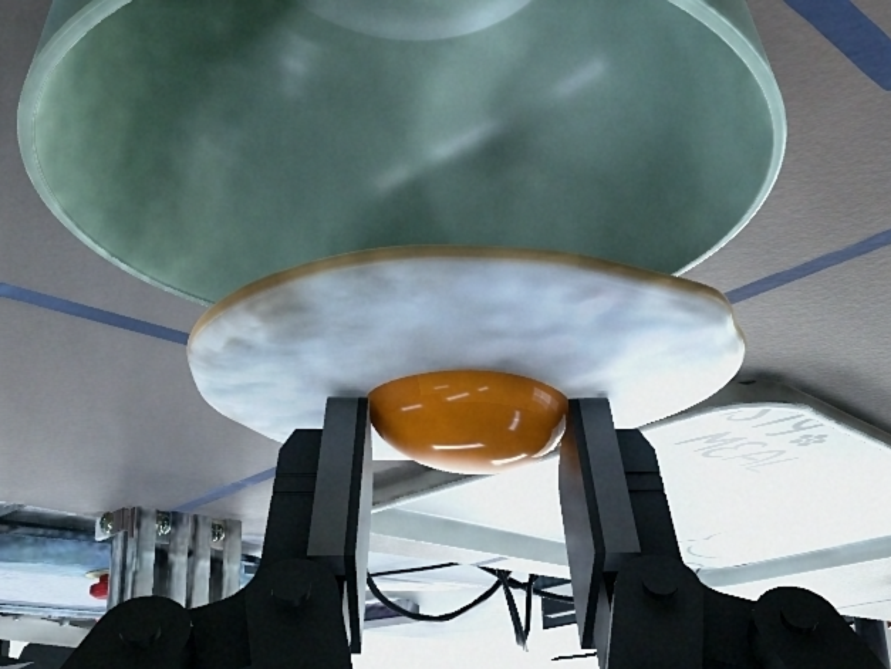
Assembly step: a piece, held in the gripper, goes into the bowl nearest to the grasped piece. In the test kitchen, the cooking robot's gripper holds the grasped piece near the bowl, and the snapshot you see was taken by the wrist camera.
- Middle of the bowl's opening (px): [418, 195]
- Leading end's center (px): [472, 361]
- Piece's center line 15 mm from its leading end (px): [474, 444]
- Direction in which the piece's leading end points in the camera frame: [-0.04, -0.95, 0.31]
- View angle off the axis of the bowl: 60°
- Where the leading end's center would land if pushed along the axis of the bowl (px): [467, 242]
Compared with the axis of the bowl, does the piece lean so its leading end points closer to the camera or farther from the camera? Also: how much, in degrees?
Closer, 1°
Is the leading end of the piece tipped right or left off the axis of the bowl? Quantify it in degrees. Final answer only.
Right, 1°
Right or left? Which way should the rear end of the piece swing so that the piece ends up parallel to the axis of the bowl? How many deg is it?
Right, 1°
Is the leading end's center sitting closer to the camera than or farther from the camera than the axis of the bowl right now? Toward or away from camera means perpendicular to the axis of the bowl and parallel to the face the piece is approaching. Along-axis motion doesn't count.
Farther
